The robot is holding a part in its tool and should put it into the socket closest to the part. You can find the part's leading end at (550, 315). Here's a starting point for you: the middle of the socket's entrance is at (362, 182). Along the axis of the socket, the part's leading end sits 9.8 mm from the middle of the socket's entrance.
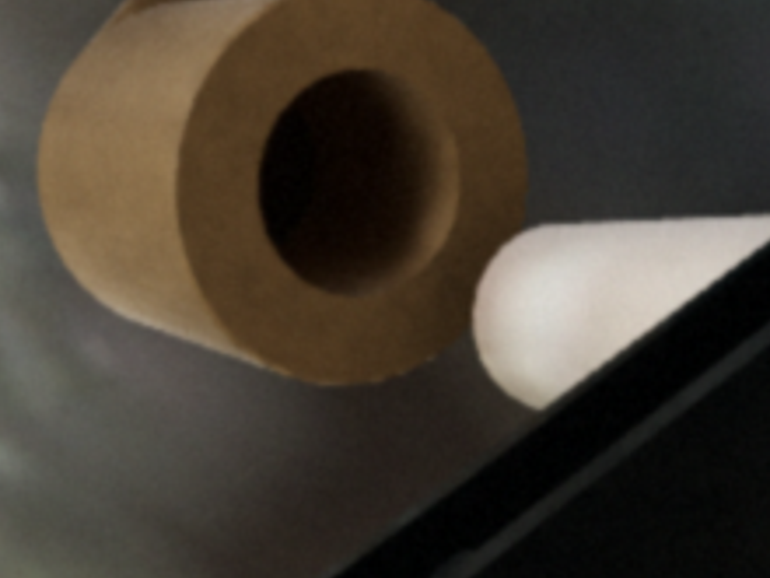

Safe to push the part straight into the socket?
Not yet. Swing the part's tail end 2.6° down in the image and 7.2° away from the camera, pivoting on its leading end. Shift the part 7.3 mm up in the image and 11.7 mm toward the camera. Then guide it straight in.
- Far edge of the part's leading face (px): (629, 327)
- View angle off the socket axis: 28.5°
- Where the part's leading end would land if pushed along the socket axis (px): (477, 300)
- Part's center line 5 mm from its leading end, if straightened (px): (592, 324)
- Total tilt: 7.6°
